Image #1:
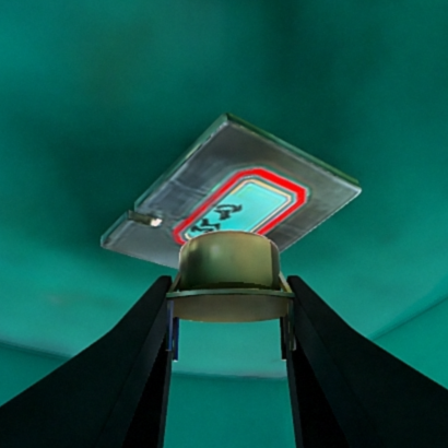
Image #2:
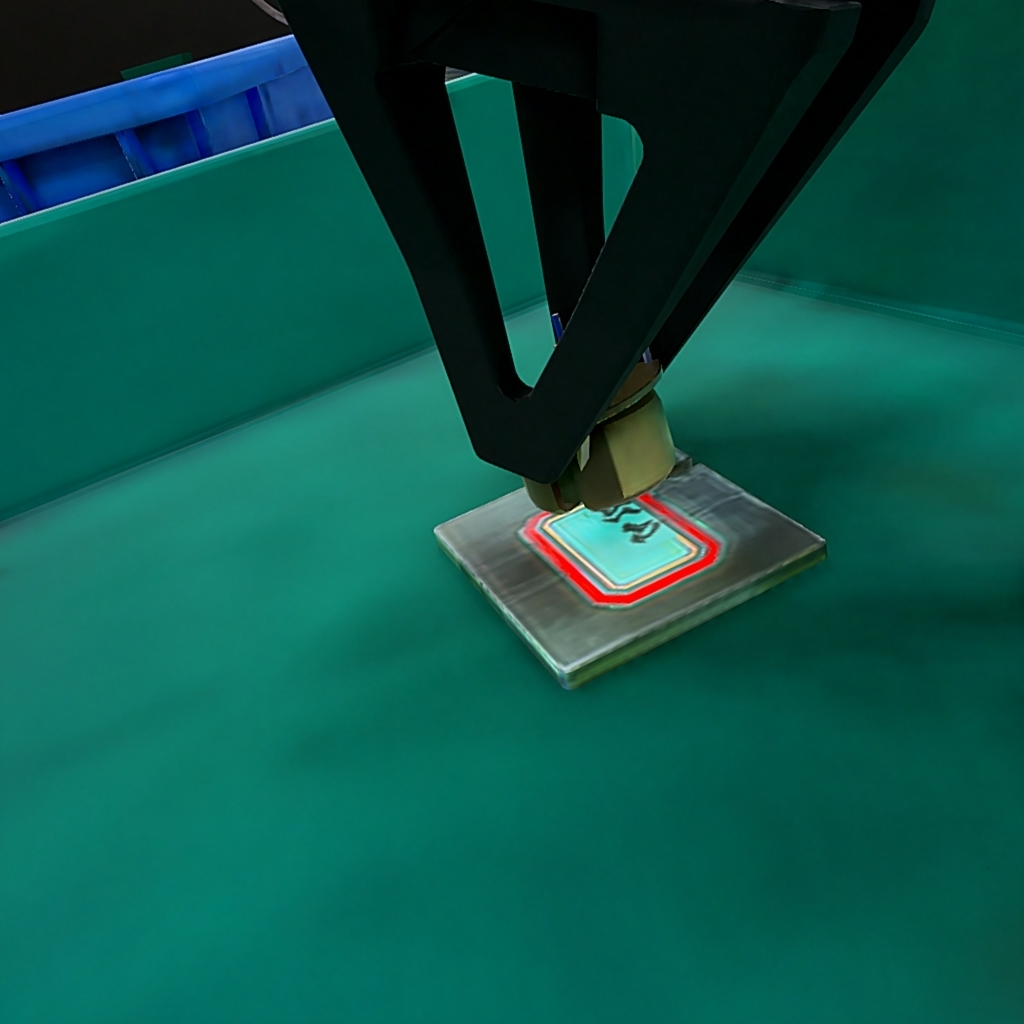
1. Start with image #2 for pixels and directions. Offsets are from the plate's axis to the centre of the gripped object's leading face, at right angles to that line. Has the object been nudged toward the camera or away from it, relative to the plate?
Away from it
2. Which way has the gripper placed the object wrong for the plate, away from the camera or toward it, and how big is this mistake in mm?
Away from the camera, 1 mm.
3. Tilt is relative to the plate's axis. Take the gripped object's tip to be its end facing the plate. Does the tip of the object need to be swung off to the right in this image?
No.
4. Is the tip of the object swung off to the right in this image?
Yes.
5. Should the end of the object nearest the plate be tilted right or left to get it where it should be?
left
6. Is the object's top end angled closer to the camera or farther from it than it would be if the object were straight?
It's angled farther from the camera.
